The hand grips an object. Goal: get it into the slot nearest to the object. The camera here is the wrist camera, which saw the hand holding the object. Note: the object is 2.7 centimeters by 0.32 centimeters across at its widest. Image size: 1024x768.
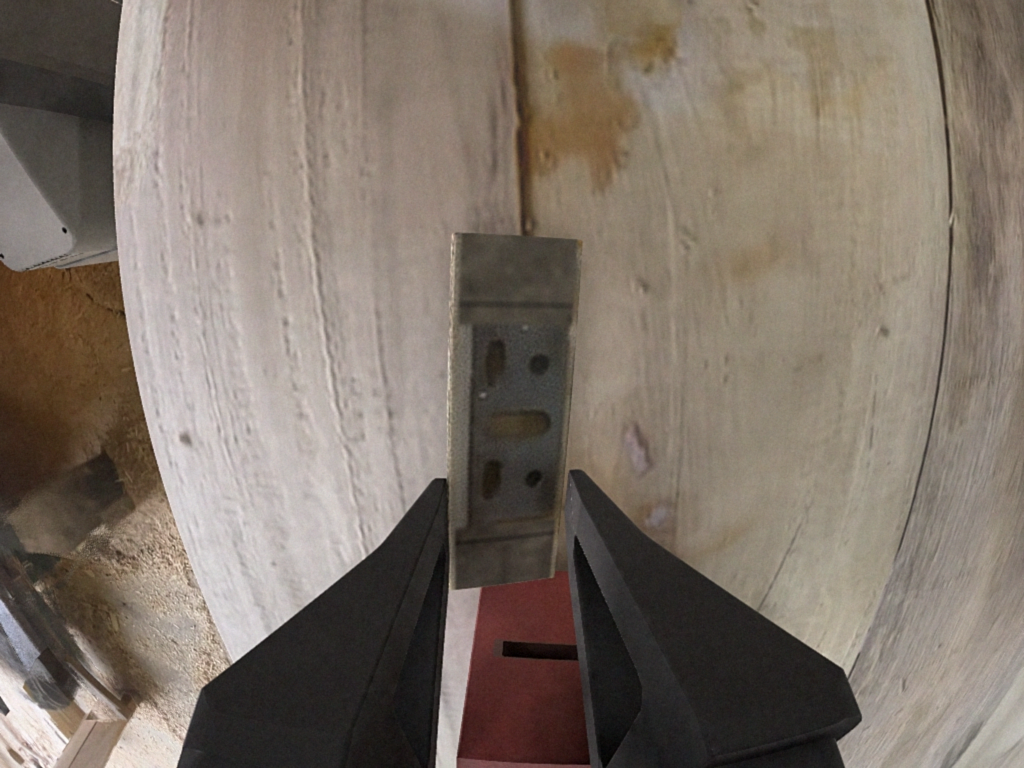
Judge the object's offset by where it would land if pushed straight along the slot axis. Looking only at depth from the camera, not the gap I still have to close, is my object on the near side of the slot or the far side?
It's on the far side.
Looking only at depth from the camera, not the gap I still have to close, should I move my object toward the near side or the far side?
Toward the near side.
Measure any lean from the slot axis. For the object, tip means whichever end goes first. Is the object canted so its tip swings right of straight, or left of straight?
Right
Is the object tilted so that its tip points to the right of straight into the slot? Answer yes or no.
yes
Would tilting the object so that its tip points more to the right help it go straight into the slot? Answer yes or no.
no
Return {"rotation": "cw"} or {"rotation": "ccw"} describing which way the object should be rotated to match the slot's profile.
{"rotation": "cw"}
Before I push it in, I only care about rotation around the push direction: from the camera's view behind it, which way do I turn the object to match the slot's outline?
Clockwise
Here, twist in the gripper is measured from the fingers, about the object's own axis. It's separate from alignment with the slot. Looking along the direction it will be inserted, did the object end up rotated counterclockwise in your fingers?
Yes
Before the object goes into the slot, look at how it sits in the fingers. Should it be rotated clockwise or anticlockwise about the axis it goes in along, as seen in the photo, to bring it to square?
It should be rotated clockwise.
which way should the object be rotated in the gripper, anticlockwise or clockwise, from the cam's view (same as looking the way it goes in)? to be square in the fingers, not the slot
clockwise
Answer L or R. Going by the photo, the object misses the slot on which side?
L
